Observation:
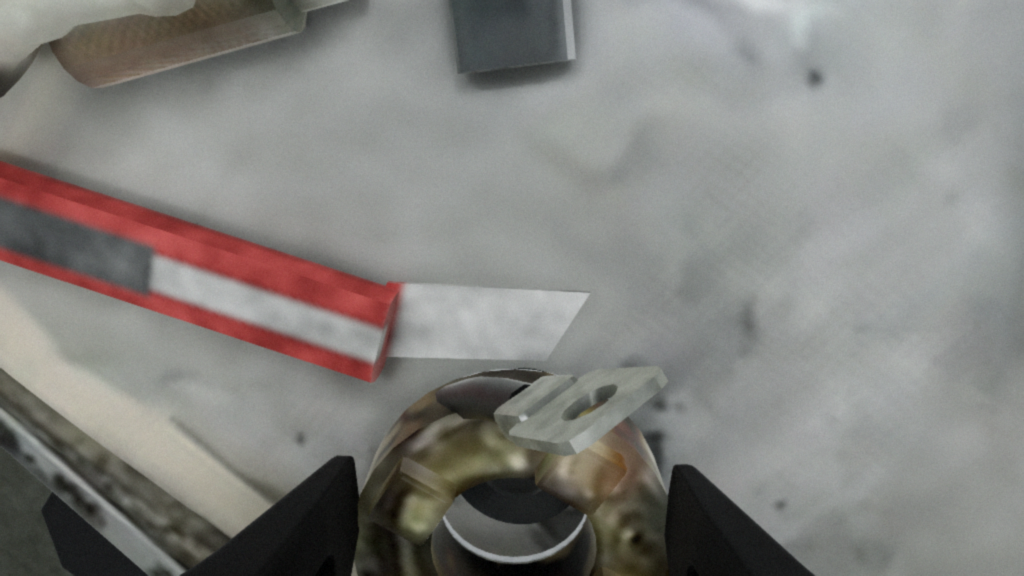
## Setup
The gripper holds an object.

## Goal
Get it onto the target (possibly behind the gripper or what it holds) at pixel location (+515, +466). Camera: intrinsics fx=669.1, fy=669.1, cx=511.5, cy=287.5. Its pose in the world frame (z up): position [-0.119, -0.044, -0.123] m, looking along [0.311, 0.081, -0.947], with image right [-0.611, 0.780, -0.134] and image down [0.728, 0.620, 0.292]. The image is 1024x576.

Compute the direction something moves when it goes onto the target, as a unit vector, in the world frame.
[0.00, 0.00, -1.00]
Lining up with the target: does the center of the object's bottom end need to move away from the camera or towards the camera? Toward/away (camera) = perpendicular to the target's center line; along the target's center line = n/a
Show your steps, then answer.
Leading end at (514, 495), target at (515, 466)
Gap along the axis ≈ 3.3 mm
Pushed straight on, it lands at (516, 485)
Its miss has a component of 18.3 px away from the camera
Scale that way ≈ 4.51 px/mm
Offset = 18.3 / 4.51 = 4.1 mm
So: towards
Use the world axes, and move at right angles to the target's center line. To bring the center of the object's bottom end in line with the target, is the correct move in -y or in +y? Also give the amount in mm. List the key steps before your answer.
Move right ≈ -1.0 mm, along [-0.45, 0.89, 0.00]
Move away from the camera ≈ -4.0 mm, along [0.89, 0.45, 0.00]
y: -1.0 × 0.89 + -4.0 × 0.45 = -2.7 mm
So: -y, 2.7 mm
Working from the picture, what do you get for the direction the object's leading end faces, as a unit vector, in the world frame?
[0.07, -0.11, -0.99]
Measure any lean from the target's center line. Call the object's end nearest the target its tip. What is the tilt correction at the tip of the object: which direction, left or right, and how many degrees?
Right, 7°
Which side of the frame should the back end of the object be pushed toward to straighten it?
Left
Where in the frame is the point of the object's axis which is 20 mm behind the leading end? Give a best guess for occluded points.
(513, 570)
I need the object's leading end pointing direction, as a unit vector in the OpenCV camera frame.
[0.01, -0.31, 0.95]
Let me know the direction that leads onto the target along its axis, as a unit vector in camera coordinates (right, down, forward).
[0.13, -0.29, 0.95]
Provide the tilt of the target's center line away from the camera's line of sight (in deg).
33°
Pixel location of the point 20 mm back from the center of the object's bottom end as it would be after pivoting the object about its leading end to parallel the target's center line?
(497, 568)
